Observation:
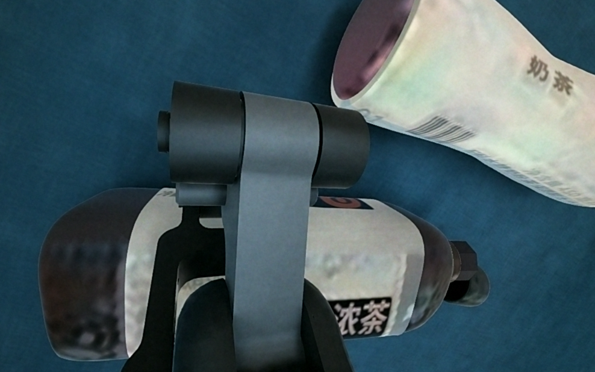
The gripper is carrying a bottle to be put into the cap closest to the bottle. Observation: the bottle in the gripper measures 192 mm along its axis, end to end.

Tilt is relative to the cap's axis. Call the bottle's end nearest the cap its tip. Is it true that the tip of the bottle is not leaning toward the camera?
No
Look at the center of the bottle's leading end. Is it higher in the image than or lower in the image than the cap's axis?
higher
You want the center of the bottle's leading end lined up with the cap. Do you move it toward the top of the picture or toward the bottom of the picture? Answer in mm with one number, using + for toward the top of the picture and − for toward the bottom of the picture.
-13
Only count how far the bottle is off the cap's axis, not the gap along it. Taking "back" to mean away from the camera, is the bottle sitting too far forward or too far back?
too far forward
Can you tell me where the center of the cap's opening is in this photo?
x=449, y=278
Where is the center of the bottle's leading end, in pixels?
x=460, y=259
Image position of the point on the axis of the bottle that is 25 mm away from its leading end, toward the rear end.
x=424, y=259
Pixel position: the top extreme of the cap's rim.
x=452, y=258
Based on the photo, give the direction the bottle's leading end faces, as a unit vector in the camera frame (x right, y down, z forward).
[0.97, 0.06, 0.24]
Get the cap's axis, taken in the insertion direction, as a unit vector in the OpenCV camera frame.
[0.90, 0.31, 0.31]
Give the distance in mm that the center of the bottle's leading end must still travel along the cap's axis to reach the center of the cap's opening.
5 mm
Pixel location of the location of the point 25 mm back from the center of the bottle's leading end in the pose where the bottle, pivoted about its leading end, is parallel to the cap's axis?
x=428, y=249
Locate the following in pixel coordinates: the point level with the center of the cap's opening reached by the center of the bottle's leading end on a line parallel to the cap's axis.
x=465, y=260
